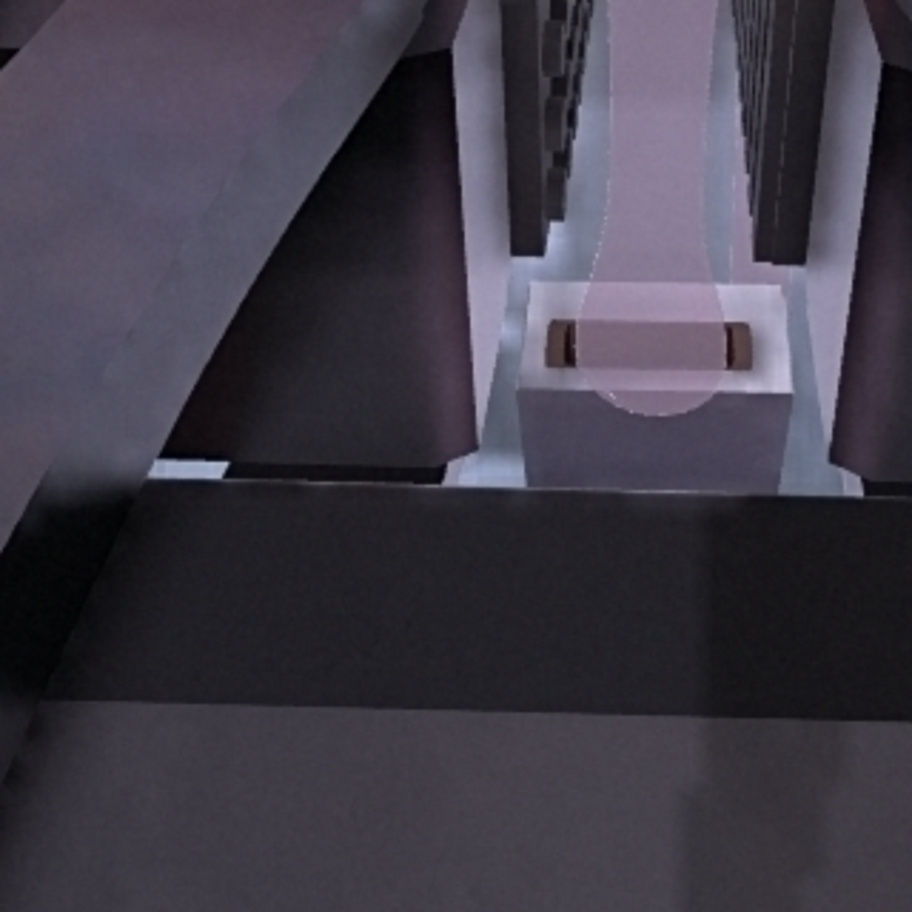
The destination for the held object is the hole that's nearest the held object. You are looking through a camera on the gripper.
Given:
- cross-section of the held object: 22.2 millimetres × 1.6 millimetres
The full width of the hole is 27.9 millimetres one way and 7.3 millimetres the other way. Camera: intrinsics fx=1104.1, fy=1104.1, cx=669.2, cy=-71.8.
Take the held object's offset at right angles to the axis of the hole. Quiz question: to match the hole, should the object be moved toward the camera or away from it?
Away from it
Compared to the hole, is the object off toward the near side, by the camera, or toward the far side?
Toward the near side, 12.4 mm.
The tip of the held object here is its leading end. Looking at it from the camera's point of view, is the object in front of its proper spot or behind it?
front
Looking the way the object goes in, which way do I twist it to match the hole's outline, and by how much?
Counterclockwise, 6°
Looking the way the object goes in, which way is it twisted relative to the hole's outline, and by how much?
Clockwise, 6°
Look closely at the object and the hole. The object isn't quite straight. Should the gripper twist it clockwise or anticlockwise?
anticlockwise
